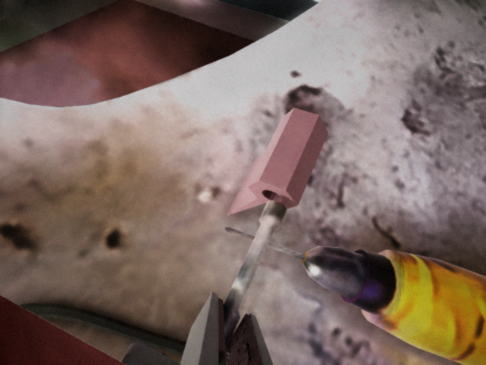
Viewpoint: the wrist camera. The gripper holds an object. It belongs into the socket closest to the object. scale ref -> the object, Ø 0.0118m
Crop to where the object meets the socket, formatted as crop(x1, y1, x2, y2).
crop(200, 160, 320, 280)
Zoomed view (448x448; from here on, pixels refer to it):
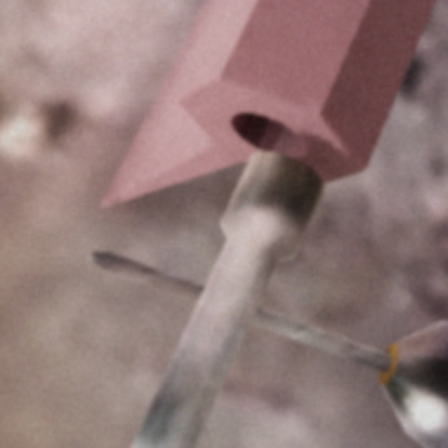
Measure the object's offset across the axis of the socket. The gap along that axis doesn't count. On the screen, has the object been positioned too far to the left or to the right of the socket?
It has been positioned too far to the right.
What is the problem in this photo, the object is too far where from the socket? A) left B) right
B
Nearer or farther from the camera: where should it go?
farther
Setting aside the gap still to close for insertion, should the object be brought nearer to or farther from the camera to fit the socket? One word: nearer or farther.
farther
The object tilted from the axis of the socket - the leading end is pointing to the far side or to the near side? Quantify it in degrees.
far side, 0.7 deg
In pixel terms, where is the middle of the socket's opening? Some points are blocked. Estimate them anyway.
[269, 136]
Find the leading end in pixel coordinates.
[287, 173]
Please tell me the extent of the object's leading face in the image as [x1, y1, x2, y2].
[250, 151, 324, 195]
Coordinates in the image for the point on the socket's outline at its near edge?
[275, 120]
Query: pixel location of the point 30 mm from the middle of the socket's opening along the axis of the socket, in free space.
[189, 310]
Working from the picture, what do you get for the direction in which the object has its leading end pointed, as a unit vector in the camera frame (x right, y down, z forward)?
[0.42, -0.81, 0.41]
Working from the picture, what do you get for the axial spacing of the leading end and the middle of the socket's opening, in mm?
5.7 mm
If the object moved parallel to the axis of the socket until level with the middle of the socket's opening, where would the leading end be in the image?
[301, 141]
